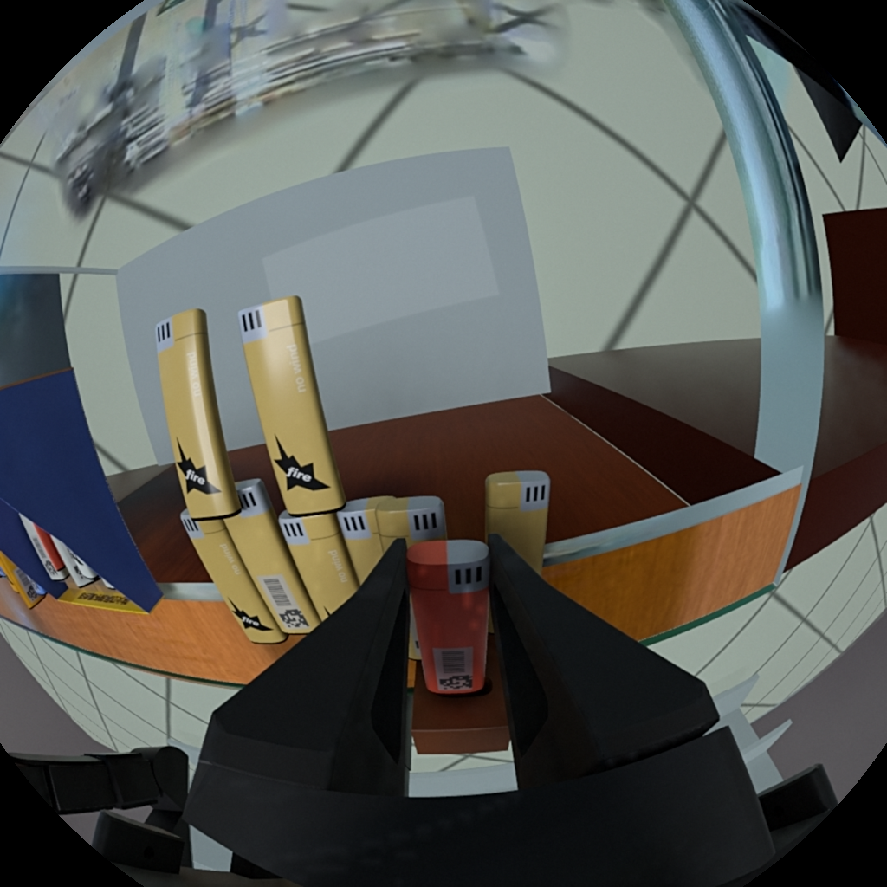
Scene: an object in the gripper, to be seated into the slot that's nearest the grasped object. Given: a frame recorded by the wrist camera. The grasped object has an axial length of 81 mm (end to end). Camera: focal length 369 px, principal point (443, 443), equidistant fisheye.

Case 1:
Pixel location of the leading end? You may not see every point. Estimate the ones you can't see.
(455, 684)
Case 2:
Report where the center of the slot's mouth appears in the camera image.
(463, 686)
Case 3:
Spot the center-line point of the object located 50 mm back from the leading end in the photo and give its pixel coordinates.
(451, 617)
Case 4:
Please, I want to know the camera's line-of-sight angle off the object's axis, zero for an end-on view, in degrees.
28°
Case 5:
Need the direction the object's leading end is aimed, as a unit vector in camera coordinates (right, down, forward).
[0.05, 0.91, 0.42]
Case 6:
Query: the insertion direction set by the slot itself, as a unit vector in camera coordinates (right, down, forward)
[0.05, 0.95, 0.31]
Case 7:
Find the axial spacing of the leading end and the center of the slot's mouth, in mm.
2.8 mm
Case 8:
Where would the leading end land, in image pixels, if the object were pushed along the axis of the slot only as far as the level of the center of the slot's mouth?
(455, 687)
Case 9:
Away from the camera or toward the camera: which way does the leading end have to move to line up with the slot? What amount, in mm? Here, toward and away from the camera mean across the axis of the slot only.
Away, 0.3 mm
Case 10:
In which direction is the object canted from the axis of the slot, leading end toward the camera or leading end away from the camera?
Away
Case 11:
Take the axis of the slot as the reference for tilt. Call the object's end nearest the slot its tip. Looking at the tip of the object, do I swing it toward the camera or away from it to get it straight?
Toward
